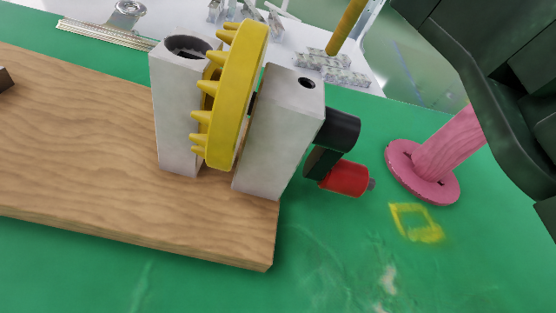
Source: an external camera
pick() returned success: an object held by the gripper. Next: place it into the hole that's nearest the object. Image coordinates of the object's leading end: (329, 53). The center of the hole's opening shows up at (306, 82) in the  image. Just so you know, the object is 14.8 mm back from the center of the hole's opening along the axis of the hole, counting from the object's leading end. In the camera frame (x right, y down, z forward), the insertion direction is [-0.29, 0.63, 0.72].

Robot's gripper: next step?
Swing the object's top 4° to the left and 7° away from the viewer, pivoting on its bottom. Shift the object 3.5 mm to the left. Then guide it straight in.
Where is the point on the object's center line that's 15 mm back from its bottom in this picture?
(351, 14)
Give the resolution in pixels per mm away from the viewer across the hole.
1.2
